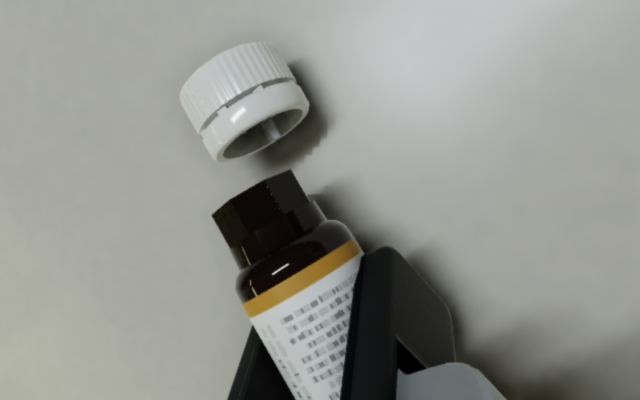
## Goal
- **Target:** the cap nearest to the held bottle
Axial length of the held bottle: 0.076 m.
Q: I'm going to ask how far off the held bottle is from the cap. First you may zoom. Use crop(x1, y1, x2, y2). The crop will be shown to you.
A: crop(10, 50, 360, 400)
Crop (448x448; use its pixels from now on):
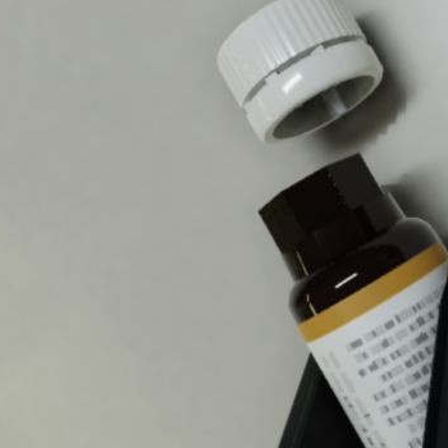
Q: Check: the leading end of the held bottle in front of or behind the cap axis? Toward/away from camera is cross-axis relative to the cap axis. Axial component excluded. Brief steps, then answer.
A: Leading end at (312, 183), cap at (324, 108)
Gap along the axis ≈ 10.5 mm
Pushed straight in, it lands at (277, 122)
Its miss has a component of 10.6 px toward the viewer
Scale that way ≈ 1.69 px/mm
Offset = 10.6 / 1.69 = 6.3 mm
Answer: in front
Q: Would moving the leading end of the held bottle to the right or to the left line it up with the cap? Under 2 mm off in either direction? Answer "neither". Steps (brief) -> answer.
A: Leading end at (312, 183), cap at (324, 108)
Gap along the axis ≈ 10.5 mm
Pushed straight in, it lands at (277, 122)
Its miss has a component of 48.3 px to the left
Scale that way ≈ 6.51 px/mm
Offset = 48.3 / 6.51 = 7.4 mm
Answer: right
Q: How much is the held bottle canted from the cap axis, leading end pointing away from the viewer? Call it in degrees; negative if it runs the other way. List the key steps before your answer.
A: If it were straight, the held bottle would be seen about 81° from end-on
It's seen about 81° from end-on
Its tail end leans 81 - 81 = 0°
Answer: 0
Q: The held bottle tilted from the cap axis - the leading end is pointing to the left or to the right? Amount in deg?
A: 0 degrees
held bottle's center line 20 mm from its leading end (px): (381, 301)
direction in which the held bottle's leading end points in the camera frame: [-0.51, -0.86, 0.07]
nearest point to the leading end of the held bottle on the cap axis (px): (357, 164)
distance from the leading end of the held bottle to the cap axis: 9.7 mm
